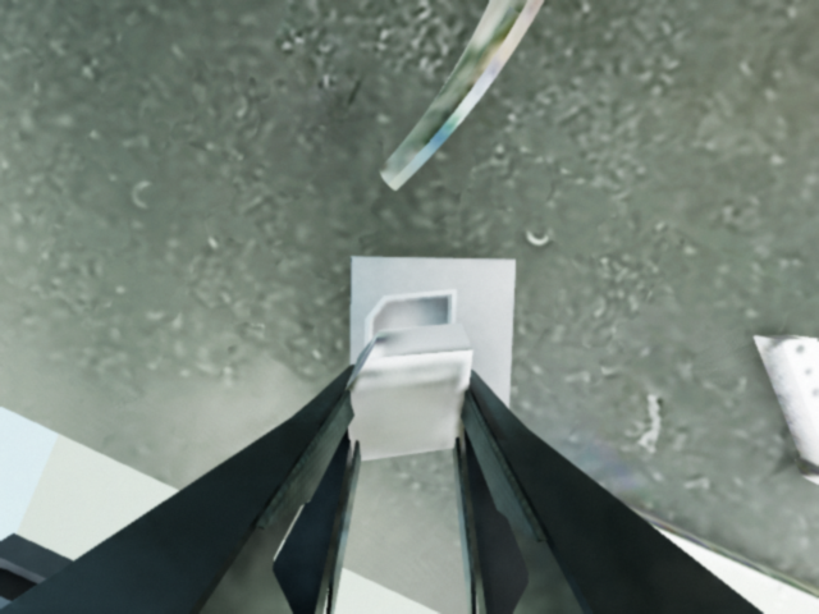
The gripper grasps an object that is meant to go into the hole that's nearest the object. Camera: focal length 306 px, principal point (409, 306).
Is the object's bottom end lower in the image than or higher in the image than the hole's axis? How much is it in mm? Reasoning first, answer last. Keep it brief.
Leading end at (408, 378), hole at (409, 342)
Gap along the axis ≈ 32.0 mm
Pushed straight in, it lands at (408, 355)
Its miss has a component of 12.8 px down in the image
Scale that way ≈ 2.26 px/mm
Offset = 12.8 / 2.26 = 5.7 mm
So: 5.7 mm lower

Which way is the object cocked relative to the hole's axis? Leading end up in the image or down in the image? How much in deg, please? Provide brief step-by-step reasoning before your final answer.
Leading end at (408, 378)
20 mm back along its center line: (406, 416)
If it were straight, that would be at (407, 401)
The difference has a component of 15.6 px down in the image
At about 3.62 px/mm, that's 15.6 / 3.62 = 4.3 mm
Its tail end leans asin(4.3 / 20) = 12° that way, so its leading end points up in the image
So: 12 degrees up

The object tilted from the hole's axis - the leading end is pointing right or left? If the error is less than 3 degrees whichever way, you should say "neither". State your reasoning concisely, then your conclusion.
Leading end at (408, 378)
20 mm back along its center line: (406, 416)
If it were straight, that would be at (407, 401)
The difference has a component of 0.8 px left
At about 3.73 px/mm, that's 0.8 / 3.73 = 0.2 mm
Its tail end leans asin(0.2 / 20) = 1° that way, so its leading end points right
So: neither
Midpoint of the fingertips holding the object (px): (408, 383)
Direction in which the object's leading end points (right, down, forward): [0.02, -0.29, 0.96]
